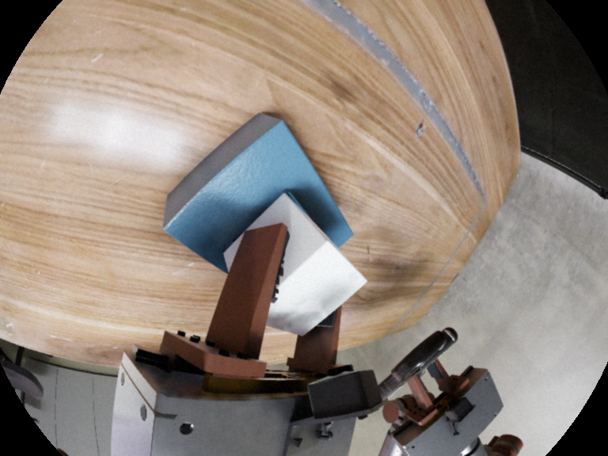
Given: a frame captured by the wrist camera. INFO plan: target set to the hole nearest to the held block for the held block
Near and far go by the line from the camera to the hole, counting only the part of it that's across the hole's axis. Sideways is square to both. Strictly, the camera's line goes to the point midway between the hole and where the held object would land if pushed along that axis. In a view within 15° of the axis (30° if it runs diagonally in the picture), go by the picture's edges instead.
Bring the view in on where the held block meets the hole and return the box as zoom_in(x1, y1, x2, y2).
zoom_in(160, 110, 380, 330)
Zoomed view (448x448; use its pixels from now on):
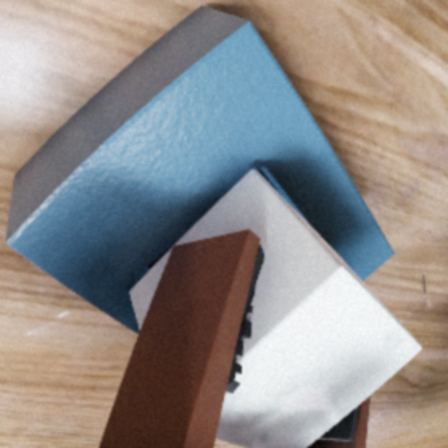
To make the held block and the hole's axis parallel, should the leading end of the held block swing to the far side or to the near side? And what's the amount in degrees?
near side, 0.6°
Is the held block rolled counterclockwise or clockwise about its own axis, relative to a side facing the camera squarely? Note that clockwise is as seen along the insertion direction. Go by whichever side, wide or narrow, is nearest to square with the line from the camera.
counterclockwise
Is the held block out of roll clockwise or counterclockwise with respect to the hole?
counterclockwise
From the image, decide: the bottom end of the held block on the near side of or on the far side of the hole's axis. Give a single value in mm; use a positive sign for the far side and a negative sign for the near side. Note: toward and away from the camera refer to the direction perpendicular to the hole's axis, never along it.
-4.3
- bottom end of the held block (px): (240, 271)
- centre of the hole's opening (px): (241, 274)
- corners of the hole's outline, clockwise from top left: (124, 287), (264, 165), (339, 262), (225, 357)
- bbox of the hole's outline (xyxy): [124, 165, 339, 357]
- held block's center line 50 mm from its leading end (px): (310, 382)
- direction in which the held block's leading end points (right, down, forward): [-0.43, -0.52, 0.74]
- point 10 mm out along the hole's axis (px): (252, 292)
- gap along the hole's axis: 3.3 mm
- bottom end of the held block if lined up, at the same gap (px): (245, 279)
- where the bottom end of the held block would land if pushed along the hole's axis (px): (237, 265)
